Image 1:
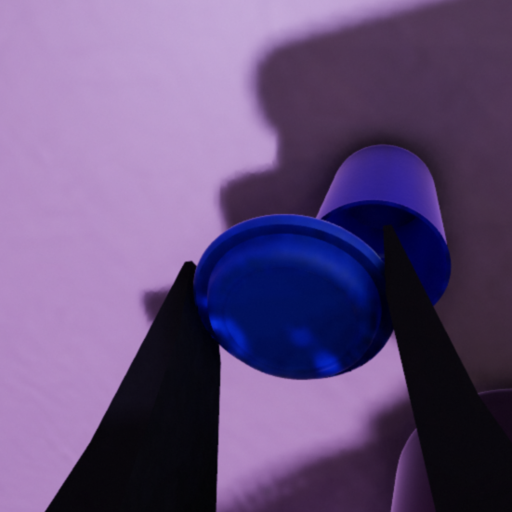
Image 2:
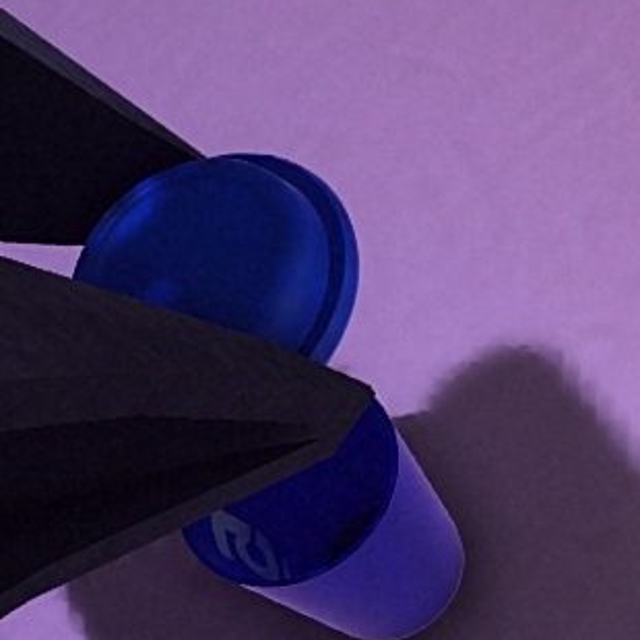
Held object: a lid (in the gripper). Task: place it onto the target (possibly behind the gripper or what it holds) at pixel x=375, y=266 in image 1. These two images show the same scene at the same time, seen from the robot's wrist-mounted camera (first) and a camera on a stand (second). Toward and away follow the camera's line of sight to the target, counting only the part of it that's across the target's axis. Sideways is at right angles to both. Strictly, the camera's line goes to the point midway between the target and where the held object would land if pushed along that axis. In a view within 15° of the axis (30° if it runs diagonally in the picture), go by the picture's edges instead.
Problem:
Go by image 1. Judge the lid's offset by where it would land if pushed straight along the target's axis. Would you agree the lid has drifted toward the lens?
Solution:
Yes

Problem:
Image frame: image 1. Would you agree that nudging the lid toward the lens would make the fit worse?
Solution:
Yes

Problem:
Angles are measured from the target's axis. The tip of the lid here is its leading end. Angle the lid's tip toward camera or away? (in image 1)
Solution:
away

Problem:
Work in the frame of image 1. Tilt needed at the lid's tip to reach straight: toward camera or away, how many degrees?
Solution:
Away, 4°

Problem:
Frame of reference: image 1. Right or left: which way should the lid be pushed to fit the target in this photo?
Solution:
It should be pushed to the right.
